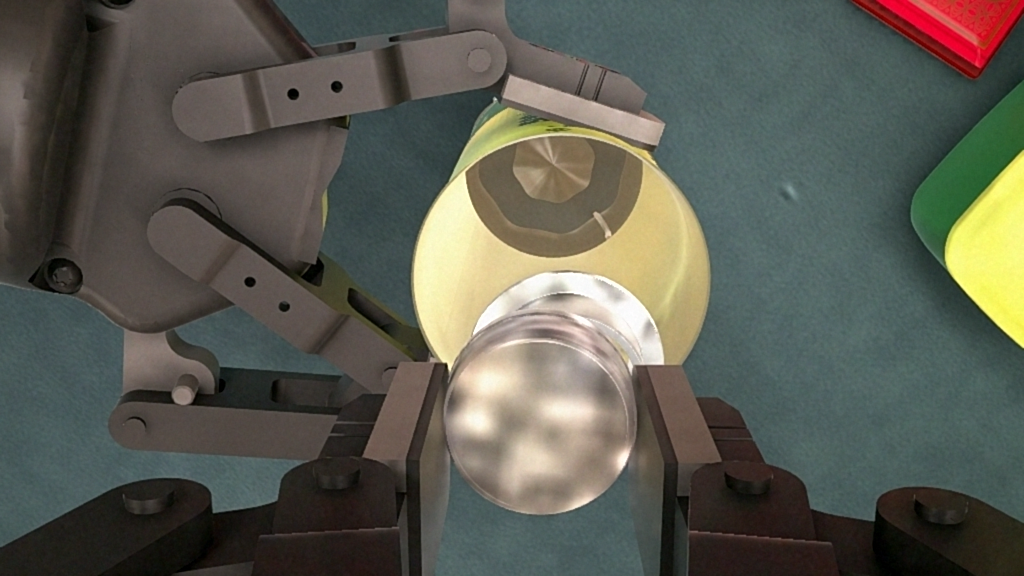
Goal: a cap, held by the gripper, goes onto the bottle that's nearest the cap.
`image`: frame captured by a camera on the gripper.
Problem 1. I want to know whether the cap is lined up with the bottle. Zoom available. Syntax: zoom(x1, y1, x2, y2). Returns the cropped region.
zoom(400, 196, 780, 576)
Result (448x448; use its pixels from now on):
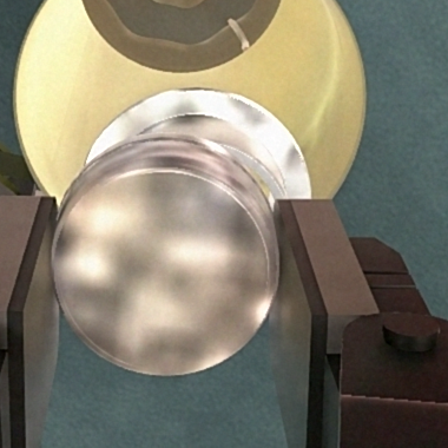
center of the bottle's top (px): (196, 230)
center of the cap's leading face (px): (165, 239)
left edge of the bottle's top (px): (99, 235)
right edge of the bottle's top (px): (293, 226)
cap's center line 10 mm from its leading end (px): (164, 264)
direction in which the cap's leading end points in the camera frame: [0.03, -0.21, 0.98]
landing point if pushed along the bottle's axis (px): (165, 228)
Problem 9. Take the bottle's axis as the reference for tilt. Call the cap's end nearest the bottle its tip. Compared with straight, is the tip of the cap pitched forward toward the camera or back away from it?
The tip is pitched back away from the camera.
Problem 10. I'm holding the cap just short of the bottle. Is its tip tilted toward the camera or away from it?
Away from the camera.
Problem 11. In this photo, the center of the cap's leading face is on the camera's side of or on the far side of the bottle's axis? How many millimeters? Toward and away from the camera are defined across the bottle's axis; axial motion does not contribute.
0.5 mm to the camera's side
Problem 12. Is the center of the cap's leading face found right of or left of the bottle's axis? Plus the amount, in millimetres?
4.0 mm left
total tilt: 4 degrees
